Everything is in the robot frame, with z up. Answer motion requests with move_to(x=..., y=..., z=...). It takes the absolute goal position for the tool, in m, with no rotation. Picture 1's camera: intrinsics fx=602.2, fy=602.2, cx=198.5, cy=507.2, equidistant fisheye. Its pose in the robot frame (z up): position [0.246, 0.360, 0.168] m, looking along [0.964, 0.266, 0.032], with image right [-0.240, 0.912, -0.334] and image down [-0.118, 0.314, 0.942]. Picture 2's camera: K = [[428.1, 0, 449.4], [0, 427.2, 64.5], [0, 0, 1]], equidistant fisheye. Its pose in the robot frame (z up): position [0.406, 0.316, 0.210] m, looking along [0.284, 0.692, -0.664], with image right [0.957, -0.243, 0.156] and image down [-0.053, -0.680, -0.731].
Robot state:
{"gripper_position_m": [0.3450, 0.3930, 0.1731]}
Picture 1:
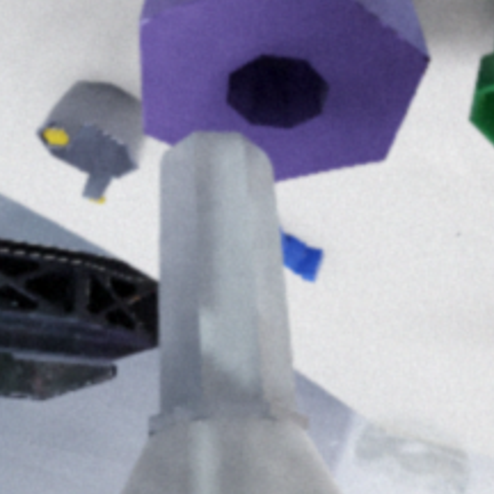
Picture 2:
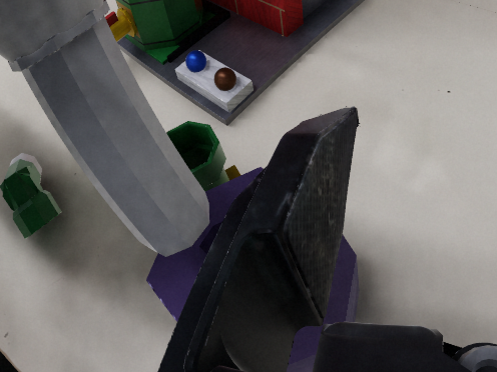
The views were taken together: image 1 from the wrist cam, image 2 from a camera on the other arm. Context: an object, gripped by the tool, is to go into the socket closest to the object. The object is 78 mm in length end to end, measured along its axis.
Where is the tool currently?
[0.3450, 0.3930, 0.1731]
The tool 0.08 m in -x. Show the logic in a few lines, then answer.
Now at [0.3450, 0.3930, 0.1731]
Move by [-0.0800, 0.0000, 0.0000]
x: 0.3450 - 0.0800 = 0.2650
y: 0.3930 + 0.0000 = 0.3930
z: 0.1731 + 0.0000 = 0.1731
So: move_to(x=0.2650, y=0.3930, z=0.1731)
